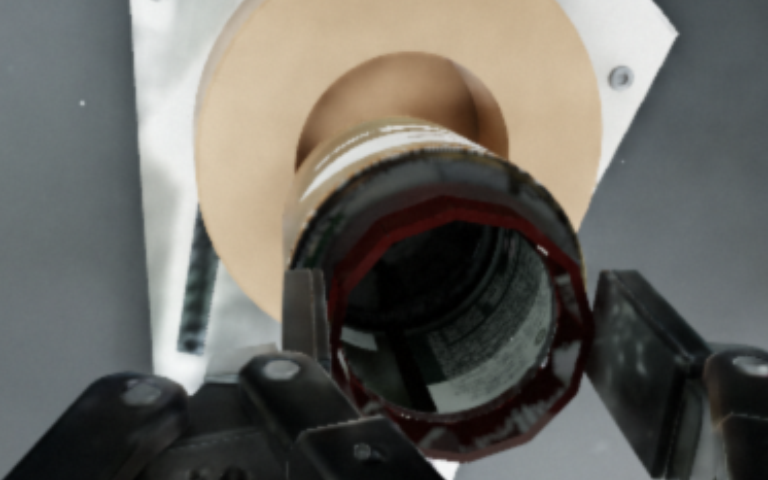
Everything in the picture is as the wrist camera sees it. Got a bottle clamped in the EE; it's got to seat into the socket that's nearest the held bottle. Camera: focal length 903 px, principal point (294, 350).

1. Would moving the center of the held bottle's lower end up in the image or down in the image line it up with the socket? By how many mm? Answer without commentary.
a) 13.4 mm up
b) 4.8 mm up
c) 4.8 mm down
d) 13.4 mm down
a

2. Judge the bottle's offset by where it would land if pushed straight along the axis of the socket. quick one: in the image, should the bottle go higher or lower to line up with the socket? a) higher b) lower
a

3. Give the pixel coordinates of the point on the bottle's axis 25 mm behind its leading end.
(398, 240)

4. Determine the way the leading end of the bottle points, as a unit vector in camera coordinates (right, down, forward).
[-0.02, -0.32, 0.95]

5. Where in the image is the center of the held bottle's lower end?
(388, 223)

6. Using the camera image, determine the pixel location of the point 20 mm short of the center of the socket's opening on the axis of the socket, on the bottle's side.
(419, 181)

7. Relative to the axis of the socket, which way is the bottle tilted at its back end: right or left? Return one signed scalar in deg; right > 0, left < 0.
-6

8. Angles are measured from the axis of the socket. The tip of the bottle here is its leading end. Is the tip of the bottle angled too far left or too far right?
Too far right

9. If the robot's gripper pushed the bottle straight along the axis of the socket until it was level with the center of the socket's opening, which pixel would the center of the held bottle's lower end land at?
(377, 208)

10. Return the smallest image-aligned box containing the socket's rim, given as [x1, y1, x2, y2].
[295, 51, 509, 267]

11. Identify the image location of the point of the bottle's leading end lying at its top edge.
(391, 119)

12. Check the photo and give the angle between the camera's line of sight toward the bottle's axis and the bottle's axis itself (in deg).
13

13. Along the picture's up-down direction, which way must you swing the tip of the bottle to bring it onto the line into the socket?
Upward

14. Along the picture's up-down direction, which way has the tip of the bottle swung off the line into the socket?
Downward

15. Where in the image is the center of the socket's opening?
(403, 165)

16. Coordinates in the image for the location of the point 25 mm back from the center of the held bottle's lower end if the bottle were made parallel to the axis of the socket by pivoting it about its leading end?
(407, 250)

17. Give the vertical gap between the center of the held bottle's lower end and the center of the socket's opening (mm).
16.0

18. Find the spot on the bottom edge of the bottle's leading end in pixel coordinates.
(385, 320)
